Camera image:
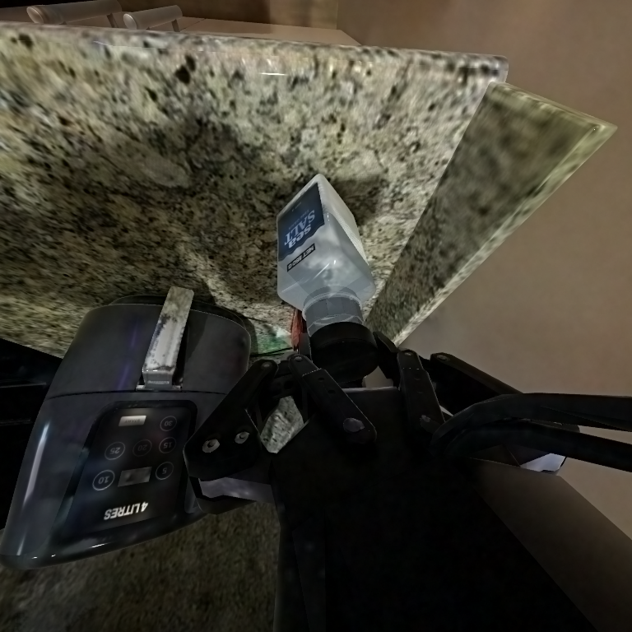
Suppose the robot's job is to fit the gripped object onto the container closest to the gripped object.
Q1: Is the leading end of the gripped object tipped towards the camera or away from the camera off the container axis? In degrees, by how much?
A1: away, 15.8°

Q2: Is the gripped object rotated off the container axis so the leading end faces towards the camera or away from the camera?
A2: away

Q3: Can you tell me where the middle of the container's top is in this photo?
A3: (335, 329)

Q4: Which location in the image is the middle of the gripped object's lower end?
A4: (340, 345)

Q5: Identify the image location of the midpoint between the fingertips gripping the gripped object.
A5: (339, 341)

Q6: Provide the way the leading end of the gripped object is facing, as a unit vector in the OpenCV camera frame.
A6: [-0.06, -0.68, 0.73]

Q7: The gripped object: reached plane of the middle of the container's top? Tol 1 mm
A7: no

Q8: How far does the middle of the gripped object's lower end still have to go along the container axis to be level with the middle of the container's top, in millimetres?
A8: 15.3 mm

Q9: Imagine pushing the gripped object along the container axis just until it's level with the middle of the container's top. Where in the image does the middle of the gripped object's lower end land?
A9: (337, 328)

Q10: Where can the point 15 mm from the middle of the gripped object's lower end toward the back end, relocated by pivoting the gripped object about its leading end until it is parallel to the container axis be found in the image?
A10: (343, 362)
